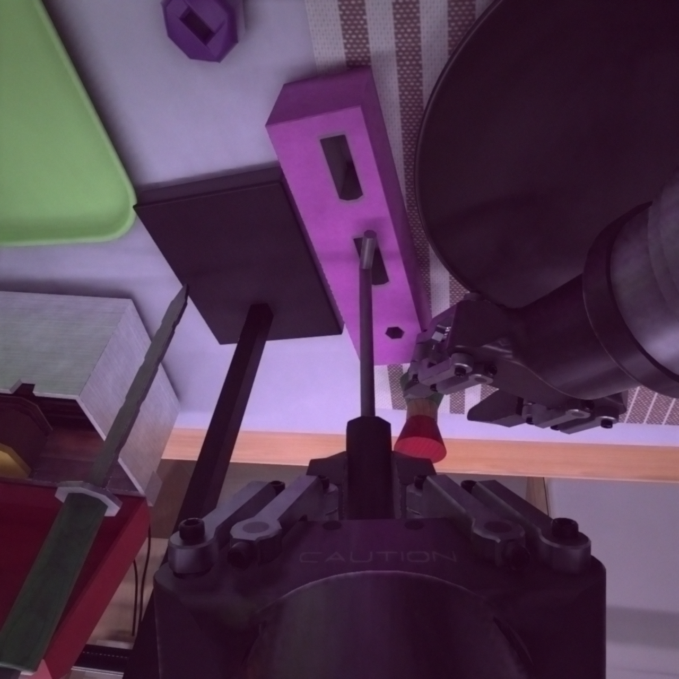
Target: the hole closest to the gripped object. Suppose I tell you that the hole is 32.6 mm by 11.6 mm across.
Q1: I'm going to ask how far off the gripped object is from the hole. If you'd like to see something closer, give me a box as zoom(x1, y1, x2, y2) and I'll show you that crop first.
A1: zoom(200, 160, 510, 470)
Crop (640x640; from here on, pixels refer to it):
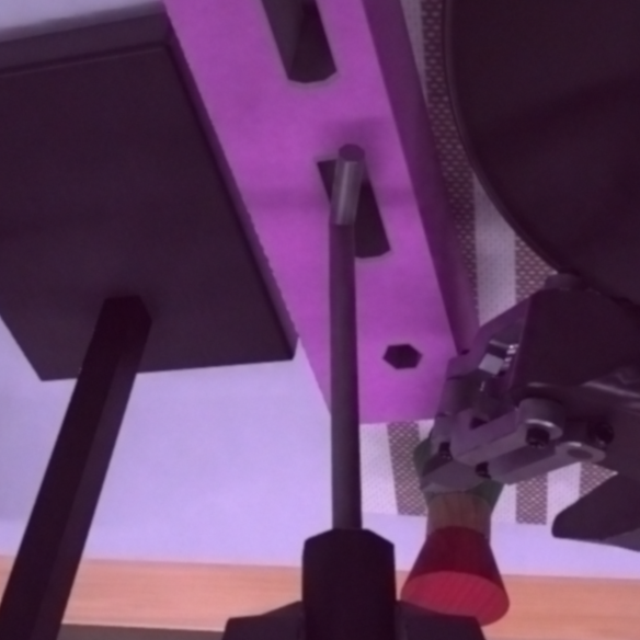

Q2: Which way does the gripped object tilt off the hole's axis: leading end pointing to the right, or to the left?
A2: left

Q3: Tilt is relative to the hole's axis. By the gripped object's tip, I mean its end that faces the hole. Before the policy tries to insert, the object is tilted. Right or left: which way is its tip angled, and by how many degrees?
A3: Left, 8 degrees

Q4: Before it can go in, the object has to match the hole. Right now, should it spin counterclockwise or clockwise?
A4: counterclockwise

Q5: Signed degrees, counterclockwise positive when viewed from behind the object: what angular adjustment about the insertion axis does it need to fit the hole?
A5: +21

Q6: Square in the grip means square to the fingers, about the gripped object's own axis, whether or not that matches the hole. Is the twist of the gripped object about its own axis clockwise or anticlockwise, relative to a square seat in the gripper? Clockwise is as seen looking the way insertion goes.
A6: clockwise

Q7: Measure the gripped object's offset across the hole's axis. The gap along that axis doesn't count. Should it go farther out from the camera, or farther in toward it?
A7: Farther out from the camera, 12.6 mm.

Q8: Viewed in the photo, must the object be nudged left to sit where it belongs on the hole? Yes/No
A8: No

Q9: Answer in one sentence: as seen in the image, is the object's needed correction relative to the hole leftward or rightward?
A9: Its needed correction is rightward.

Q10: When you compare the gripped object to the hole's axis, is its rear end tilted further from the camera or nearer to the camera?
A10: further

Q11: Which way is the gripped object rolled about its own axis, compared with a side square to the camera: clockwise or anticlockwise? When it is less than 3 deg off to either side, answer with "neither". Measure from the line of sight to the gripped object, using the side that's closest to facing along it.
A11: clockwise
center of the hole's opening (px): (355, 210)
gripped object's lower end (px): (345, 184)
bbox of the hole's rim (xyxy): [316, 155, 390, 258]
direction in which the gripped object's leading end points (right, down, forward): [0.01, -0.82, 0.57]
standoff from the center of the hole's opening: 0.59 cm
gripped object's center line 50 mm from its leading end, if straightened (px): (319, 336)
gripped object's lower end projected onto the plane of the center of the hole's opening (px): (348, 168)
